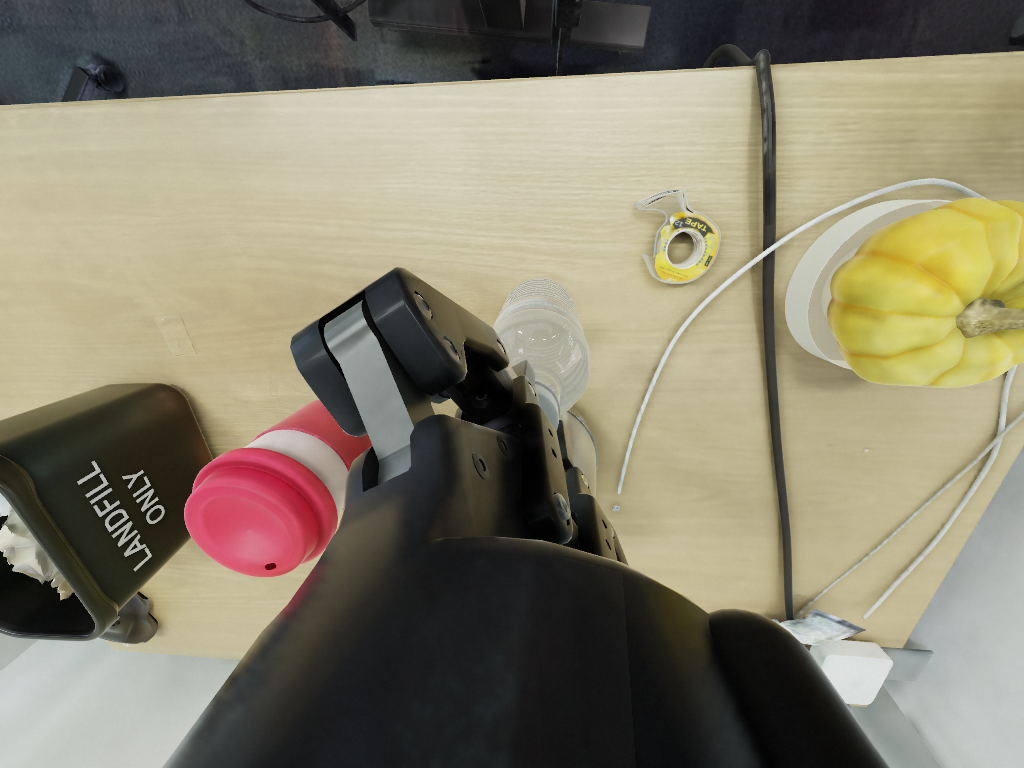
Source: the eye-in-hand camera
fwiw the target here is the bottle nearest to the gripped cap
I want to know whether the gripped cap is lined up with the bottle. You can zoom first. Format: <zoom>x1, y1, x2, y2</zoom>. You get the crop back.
<zoom>450, 330, 580, 460</zoom>
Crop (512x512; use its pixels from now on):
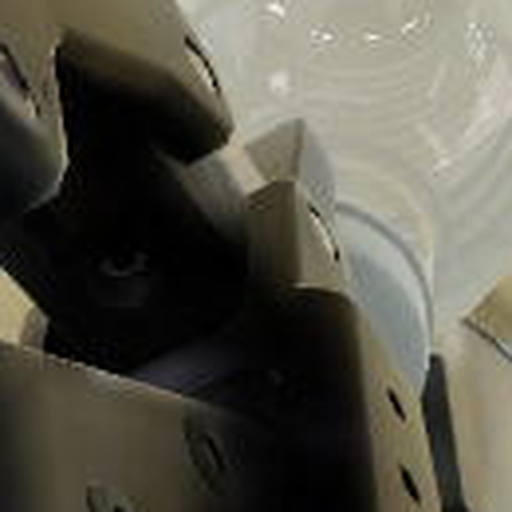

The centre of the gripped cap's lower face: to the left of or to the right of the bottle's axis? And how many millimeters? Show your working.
Leading end at (303, 317), bottle at (327, 262)
Gap along the axis ≈ 15.1 mm
Pushed straight on, it lands at (309, 261)
Its miss has a component of 18.2 px to the left
Scale that way ≈ 8.16 px/mm
Offset = 18.2 / 8.16 = 2.2 mm
=> Left, 2.2 mm

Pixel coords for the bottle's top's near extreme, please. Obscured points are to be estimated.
(335, 165)

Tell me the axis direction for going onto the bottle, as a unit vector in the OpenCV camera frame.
[0.08, -0.40, 0.91]
